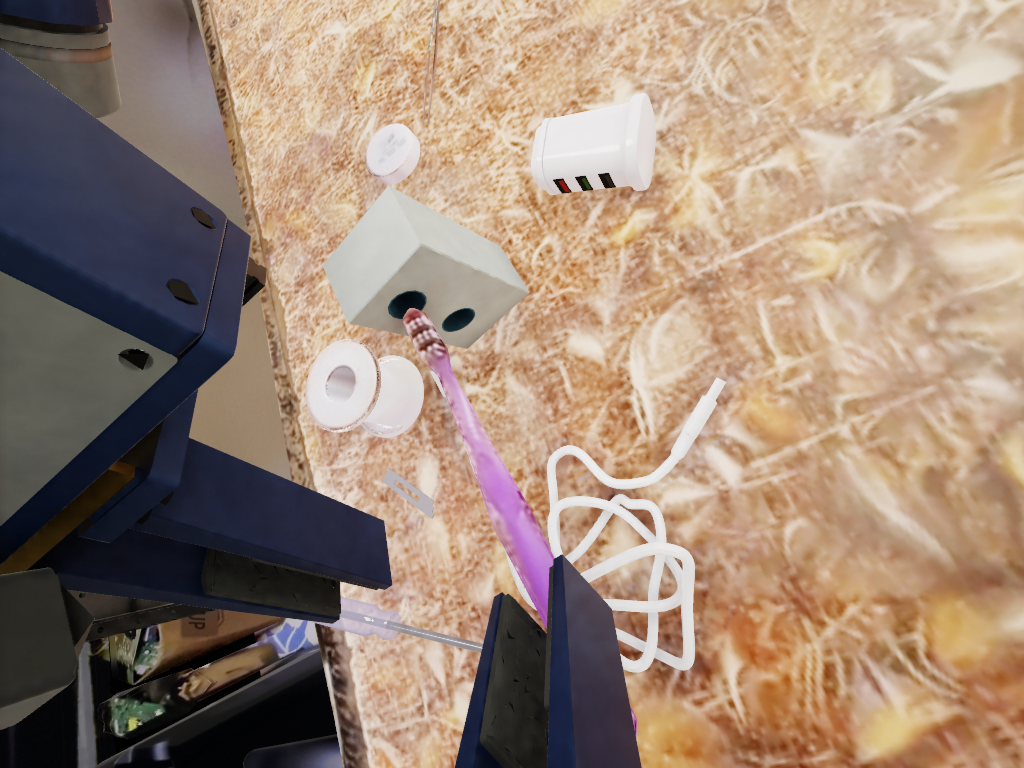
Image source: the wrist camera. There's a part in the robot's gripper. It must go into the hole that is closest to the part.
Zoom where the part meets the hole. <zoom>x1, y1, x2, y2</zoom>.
<zoom>350, 240, 510, 400</zoom>
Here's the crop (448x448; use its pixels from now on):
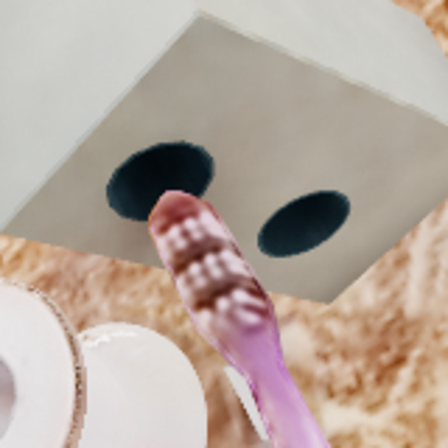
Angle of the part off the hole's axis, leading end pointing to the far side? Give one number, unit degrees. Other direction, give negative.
6.6
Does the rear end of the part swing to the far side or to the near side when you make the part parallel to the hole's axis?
Far side
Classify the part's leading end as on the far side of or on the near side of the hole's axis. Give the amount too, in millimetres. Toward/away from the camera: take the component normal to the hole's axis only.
Far side, 2.7 mm
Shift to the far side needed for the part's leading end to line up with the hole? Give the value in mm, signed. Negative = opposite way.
-2.7
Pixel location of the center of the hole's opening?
(160,183)
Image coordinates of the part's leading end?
(175,204)
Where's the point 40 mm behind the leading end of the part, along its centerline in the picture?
(265,384)
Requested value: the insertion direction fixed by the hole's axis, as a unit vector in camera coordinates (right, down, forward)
[-0.46, -0.81, 0.36]
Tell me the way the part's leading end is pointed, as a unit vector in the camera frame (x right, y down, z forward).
[-0.44, -0.77, 0.47]
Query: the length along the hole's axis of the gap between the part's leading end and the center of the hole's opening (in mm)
3.1 mm
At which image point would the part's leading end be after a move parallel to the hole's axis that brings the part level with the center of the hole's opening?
(168,190)
